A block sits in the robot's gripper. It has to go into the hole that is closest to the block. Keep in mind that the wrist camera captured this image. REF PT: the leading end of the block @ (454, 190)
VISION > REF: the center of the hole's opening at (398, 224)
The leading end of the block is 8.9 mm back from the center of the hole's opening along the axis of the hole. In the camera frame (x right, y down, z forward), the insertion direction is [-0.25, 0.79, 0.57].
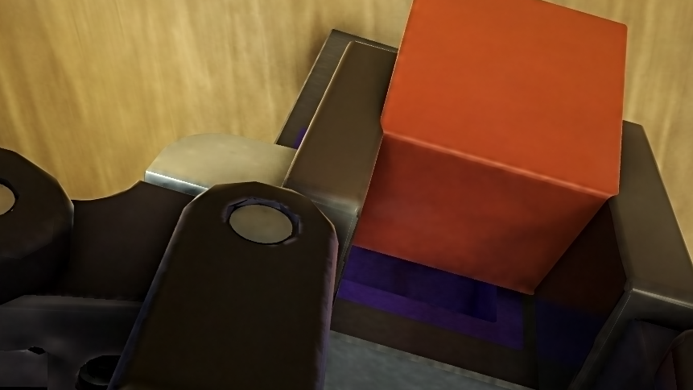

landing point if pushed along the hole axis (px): (435, 239)
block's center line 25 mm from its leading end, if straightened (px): (520, 23)
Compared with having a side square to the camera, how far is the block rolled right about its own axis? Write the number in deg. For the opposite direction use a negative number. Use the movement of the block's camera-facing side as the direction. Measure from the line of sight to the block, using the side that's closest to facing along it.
+13
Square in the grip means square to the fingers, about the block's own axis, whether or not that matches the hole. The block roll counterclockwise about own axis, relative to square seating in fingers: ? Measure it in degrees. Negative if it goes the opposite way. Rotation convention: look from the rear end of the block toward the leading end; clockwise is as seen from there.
+1
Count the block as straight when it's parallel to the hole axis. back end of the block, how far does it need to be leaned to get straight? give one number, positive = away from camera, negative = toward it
+24°
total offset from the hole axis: 5.8 mm
